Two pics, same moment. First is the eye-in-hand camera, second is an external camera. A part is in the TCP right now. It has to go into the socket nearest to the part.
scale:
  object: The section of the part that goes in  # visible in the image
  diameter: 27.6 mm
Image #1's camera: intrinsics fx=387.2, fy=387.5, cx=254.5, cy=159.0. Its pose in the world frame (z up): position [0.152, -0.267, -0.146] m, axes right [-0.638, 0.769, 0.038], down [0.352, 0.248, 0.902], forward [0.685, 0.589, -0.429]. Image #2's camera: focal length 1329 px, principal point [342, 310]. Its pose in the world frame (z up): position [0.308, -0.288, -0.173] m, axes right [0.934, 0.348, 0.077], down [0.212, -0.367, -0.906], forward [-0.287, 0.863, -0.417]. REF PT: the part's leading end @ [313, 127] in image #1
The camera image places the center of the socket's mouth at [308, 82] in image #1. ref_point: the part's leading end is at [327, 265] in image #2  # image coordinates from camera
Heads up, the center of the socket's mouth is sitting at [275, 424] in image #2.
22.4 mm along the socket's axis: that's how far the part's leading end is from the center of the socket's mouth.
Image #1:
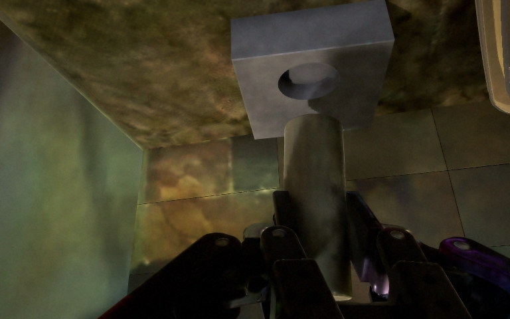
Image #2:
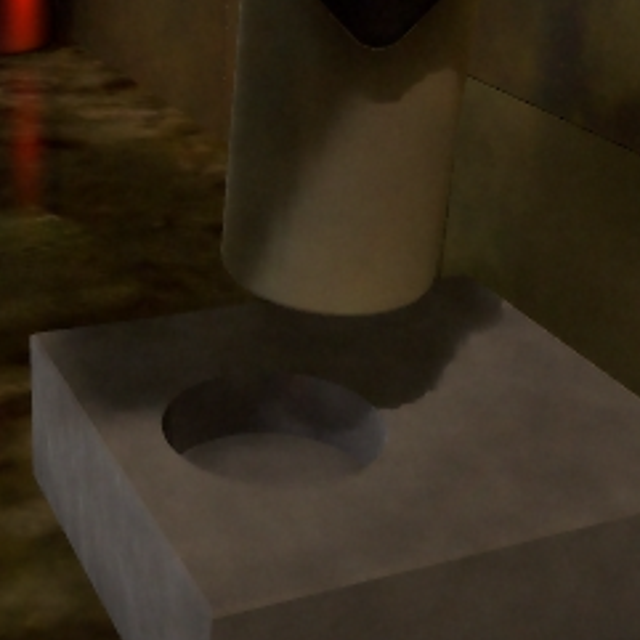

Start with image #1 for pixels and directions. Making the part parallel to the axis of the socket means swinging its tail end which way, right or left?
right

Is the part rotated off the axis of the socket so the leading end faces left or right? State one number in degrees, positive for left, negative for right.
-5

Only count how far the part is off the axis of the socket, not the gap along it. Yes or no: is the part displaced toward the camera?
No
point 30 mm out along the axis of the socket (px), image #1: [315, 135]
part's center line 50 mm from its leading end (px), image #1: [315, 229]
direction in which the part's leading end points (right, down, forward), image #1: [0.05, -0.90, 0.42]
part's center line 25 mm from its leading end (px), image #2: [349, 80]
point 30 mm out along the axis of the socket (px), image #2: [288, 214]
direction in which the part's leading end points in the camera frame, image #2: [-0.11, 0.87, 0.48]
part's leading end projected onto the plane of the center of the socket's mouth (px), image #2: [315, 417]
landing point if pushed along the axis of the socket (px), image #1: [308, 89]

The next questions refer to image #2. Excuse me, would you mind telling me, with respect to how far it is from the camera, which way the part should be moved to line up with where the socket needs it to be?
Nearer the camera

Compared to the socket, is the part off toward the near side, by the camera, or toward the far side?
Toward the far side, 3 mm.

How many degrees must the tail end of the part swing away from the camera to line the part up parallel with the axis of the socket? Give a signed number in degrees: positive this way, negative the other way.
4

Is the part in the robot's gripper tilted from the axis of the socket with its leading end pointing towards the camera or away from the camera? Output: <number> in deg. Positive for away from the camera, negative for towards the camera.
4
